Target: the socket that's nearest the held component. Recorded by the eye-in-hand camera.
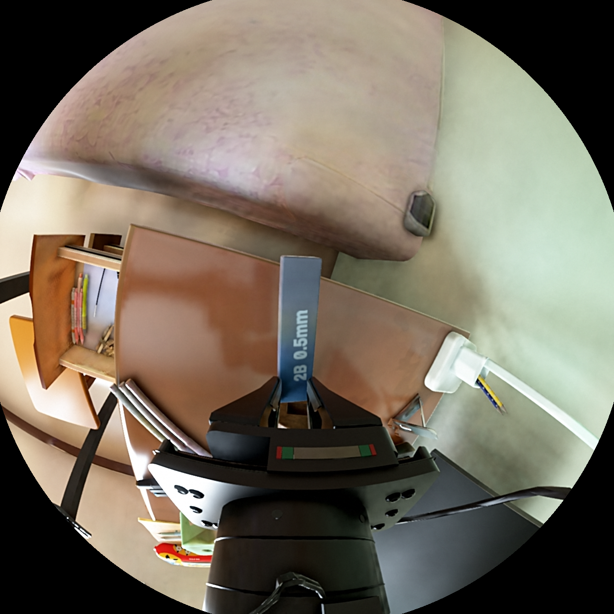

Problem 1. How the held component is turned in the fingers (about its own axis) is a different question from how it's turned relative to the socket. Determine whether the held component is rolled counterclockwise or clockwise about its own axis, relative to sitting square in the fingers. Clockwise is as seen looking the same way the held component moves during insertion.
counterclockwise
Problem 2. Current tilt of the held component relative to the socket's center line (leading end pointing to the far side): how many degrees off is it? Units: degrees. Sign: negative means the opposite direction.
+1
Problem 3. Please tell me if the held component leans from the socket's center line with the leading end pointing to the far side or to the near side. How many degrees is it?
far side, 1 deg
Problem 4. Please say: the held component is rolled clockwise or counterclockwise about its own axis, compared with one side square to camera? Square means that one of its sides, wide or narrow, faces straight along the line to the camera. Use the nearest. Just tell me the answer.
counterclockwise
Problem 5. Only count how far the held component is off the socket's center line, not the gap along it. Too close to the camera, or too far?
Too close.
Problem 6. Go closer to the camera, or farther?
Farther.
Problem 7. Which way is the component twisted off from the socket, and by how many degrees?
Counterclockwise, 15°
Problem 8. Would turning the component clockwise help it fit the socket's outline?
Yes.
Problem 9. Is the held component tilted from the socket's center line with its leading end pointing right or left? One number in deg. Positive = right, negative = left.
+1
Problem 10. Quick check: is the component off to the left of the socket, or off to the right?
It's off to the left.
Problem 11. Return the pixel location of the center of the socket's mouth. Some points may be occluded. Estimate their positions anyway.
(301, 409)
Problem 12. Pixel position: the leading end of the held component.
(293, 396)
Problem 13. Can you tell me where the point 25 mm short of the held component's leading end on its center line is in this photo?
(294, 368)
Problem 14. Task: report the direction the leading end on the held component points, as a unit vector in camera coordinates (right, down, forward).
[-0.06, 0.96, 0.27]
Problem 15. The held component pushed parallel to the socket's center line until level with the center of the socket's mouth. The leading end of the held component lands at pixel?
(292, 411)
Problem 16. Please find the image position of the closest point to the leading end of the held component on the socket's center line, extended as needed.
(302, 393)
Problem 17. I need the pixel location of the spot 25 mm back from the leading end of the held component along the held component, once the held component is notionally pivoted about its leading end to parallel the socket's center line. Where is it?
(295, 368)
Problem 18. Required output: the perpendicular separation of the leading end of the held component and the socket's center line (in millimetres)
8.0 mm
